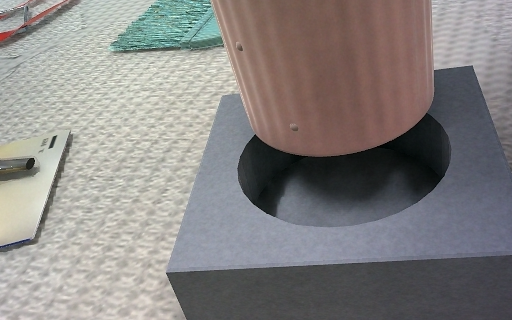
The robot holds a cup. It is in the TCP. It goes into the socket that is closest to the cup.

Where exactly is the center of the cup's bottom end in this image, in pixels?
[339, 102]

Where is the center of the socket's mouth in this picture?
[339, 152]

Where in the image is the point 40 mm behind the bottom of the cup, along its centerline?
[322, 11]

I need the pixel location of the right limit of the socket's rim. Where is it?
[448, 137]

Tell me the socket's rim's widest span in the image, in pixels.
215 px

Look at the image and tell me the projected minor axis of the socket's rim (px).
128 px

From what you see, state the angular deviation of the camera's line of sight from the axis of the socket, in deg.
53 degrees

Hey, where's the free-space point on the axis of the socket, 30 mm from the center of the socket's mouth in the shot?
[328, 81]

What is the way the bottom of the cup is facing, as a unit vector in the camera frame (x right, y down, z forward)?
[0.23, 0.79, 0.57]

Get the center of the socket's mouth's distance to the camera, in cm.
21.1 cm

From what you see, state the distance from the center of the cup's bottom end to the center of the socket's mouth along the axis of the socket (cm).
0.1 cm

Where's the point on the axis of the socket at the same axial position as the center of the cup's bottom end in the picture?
[339, 150]

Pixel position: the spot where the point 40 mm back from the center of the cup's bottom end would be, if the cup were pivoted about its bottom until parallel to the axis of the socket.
[325, 11]

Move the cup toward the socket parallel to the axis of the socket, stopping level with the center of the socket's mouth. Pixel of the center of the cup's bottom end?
[339, 105]

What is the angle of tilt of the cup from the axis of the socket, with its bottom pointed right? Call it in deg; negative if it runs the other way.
2

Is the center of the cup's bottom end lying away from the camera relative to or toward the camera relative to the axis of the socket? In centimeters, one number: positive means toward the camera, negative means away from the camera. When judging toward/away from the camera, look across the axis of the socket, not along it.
-3.2

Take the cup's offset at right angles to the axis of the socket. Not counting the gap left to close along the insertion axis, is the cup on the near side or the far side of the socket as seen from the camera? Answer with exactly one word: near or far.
far

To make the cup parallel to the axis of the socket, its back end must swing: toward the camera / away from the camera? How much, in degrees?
0 degrees

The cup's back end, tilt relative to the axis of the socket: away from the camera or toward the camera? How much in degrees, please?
0 degrees
